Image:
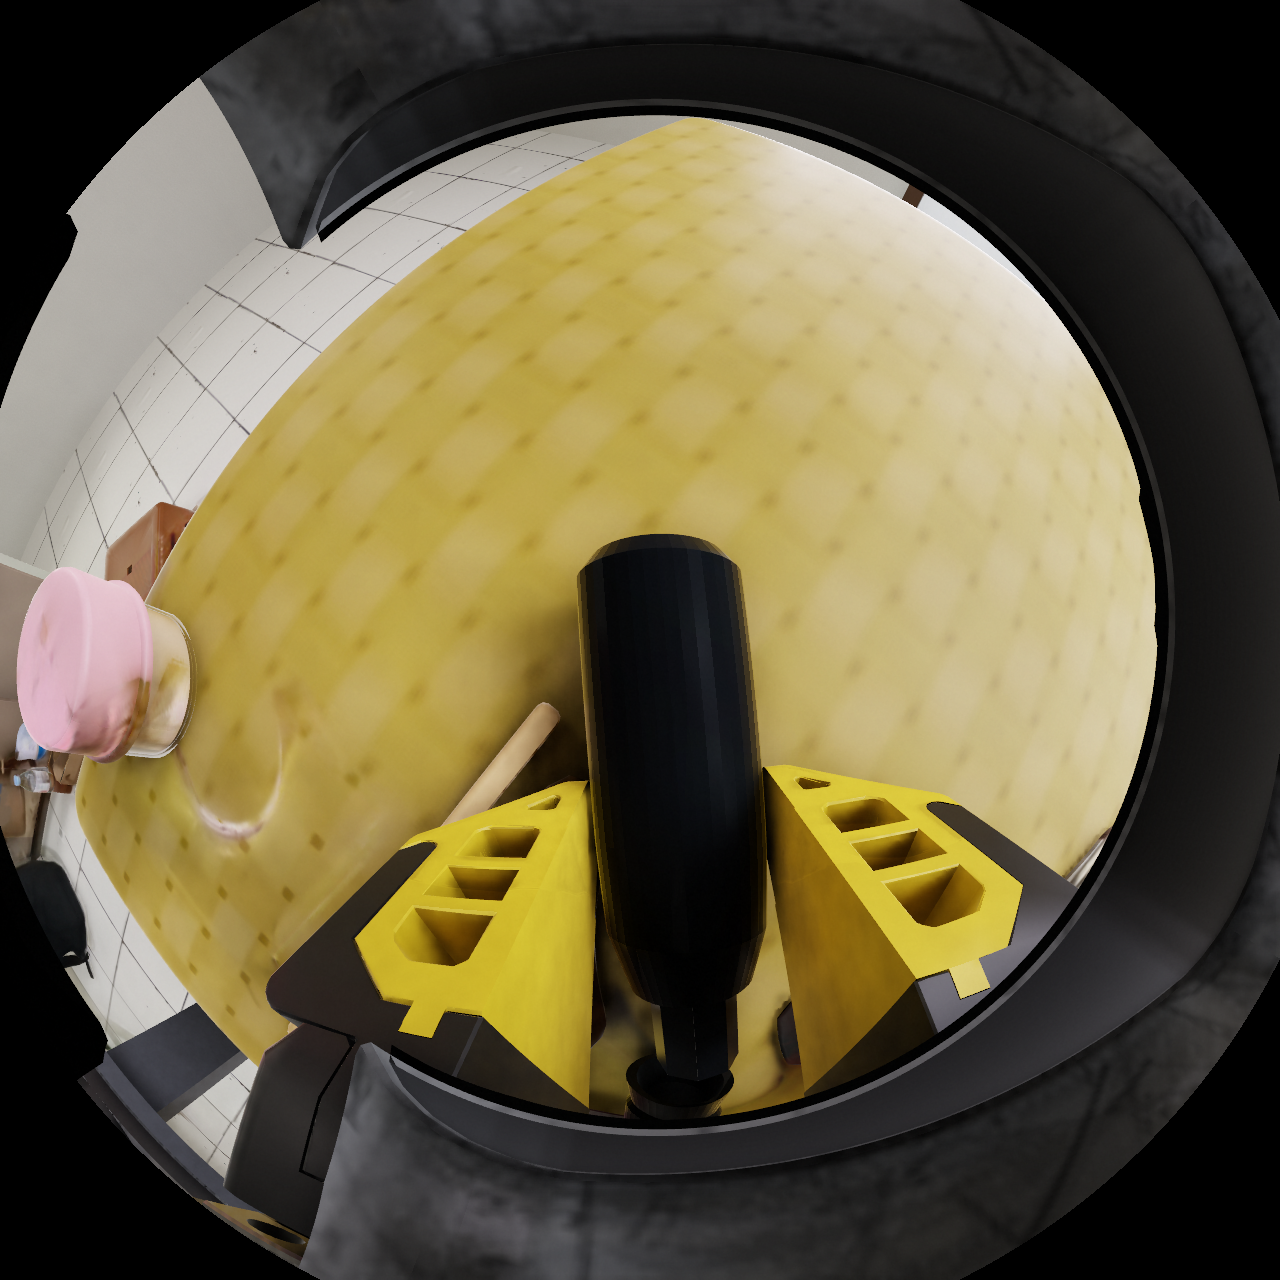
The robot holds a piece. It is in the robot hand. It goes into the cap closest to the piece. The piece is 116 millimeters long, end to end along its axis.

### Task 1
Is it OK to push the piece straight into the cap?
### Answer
Not yet. Tilt the piece's back end 11° to the right and 3° further from the camera, pivoting on its leading end. Move the piece 0.3 cm to the left and 0.2 cm further from the camera. Then slide it straight in.
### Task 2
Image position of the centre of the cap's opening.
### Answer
[680, 1078]
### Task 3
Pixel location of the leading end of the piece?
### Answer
[697, 1056]
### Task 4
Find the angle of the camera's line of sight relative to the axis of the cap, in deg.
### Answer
50
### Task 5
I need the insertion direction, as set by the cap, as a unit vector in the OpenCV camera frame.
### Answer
[-0.11, 0.98, -0.17]
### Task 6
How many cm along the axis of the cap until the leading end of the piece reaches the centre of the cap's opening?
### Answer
0.9 cm
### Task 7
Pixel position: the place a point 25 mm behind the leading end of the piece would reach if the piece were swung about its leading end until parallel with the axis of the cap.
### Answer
[714, 972]
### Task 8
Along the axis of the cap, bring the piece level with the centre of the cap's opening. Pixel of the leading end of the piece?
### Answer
[691, 1083]
